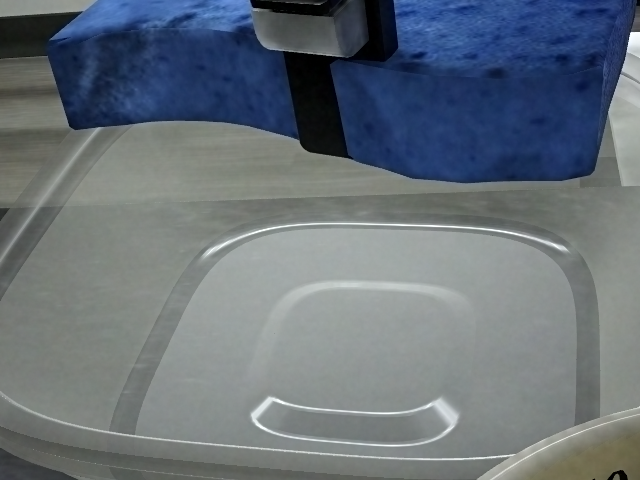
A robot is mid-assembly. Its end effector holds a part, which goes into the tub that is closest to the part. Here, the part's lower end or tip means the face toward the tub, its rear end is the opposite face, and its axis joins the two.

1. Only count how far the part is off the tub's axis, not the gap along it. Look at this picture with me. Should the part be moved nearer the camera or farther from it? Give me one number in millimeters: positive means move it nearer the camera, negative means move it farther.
-1.0 mm

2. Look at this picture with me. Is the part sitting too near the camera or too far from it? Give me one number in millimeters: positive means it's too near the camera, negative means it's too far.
+1.0 mm

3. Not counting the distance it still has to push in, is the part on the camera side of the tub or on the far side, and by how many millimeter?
On the camera side, 1.0 mm.

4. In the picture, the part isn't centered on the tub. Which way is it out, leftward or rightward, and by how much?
Rightward, 8.0 mm

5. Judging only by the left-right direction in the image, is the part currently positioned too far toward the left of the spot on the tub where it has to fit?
No

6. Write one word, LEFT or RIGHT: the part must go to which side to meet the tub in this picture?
LEFT
